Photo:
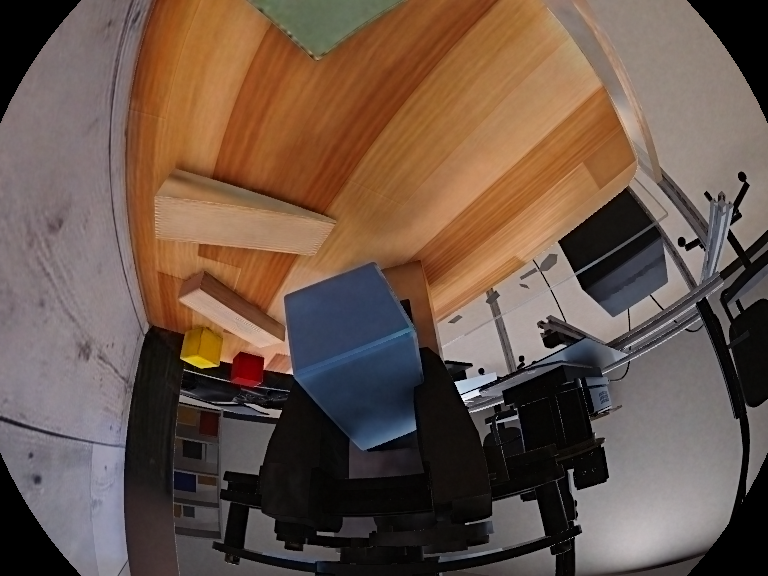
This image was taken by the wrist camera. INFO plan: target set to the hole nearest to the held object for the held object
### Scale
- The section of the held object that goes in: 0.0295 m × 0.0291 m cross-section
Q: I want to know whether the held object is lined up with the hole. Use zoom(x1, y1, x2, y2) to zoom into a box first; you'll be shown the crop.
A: zoom(240, 210, 510, 480)
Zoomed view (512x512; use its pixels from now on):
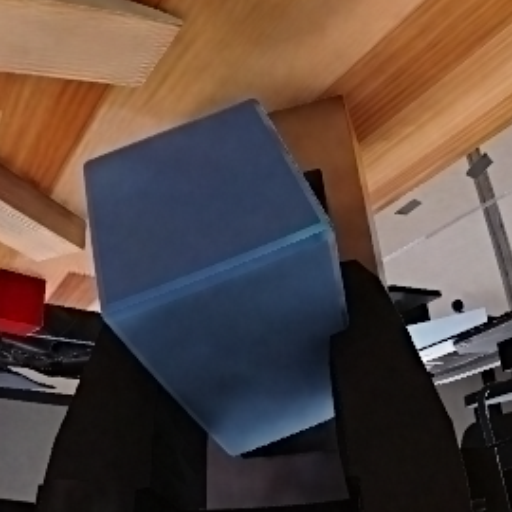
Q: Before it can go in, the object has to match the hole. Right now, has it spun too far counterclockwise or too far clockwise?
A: counterclockwise
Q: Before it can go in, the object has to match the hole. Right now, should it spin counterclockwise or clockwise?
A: clockwise
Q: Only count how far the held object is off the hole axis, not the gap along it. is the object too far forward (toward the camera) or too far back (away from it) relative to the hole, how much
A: too far forward, 1.0 mm
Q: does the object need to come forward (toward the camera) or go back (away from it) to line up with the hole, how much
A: back, 1.0 mm
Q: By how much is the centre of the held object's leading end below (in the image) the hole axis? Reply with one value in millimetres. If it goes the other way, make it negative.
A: -1.9
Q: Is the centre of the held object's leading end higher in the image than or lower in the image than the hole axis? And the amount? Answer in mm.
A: 1.9 mm higher
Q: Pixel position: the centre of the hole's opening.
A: (293, 393)
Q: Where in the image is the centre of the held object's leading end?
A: (273, 375)
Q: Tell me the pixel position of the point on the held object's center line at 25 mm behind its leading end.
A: (247, 323)
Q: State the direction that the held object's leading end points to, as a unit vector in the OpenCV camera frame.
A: [0.18, 0.71, 0.68]
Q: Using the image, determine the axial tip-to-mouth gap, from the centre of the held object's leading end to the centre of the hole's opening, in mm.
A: 24.1
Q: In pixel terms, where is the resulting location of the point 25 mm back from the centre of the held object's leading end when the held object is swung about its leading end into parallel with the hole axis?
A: (232, 355)
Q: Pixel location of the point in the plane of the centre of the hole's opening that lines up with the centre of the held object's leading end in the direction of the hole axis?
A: (300, 388)
